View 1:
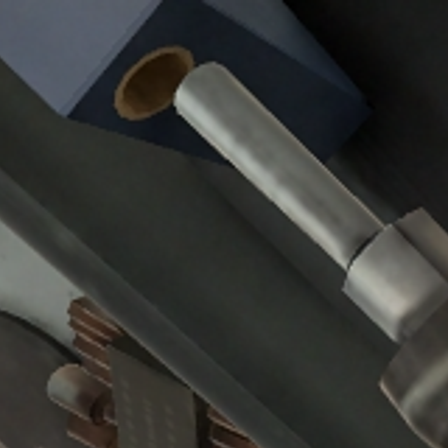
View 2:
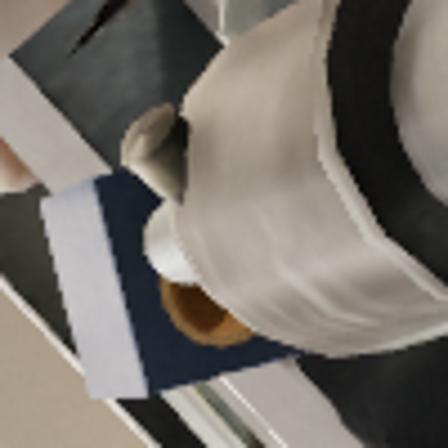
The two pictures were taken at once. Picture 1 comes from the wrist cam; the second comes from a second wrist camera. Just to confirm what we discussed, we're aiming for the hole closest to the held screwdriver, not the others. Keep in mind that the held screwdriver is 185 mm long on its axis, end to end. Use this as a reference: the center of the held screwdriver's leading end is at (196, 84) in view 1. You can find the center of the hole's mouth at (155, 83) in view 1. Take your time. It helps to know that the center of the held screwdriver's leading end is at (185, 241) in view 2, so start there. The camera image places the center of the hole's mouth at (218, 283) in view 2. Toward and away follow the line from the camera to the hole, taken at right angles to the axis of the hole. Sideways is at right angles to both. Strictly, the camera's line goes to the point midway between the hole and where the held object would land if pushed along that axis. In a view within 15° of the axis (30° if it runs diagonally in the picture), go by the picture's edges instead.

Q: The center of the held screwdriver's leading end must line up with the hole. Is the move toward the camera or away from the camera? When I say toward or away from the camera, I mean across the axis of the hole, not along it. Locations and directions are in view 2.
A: Away
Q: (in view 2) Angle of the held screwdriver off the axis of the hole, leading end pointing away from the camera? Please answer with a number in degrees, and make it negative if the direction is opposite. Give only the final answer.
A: 0
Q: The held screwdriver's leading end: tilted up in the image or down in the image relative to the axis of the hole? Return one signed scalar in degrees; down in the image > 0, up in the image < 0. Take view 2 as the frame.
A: 1
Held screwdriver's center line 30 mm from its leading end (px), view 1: (405, 298)
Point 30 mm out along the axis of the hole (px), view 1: (362, 296)
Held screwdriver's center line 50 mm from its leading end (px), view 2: (374, 171)
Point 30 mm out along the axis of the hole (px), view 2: (321, 261)
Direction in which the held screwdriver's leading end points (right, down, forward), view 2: [-0.31, 0.13, 0.94]
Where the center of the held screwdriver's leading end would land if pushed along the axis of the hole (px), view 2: (173, 245)
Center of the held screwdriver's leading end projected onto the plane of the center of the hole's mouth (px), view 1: (162, 49)
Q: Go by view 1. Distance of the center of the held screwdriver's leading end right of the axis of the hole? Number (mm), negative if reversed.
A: 3.4
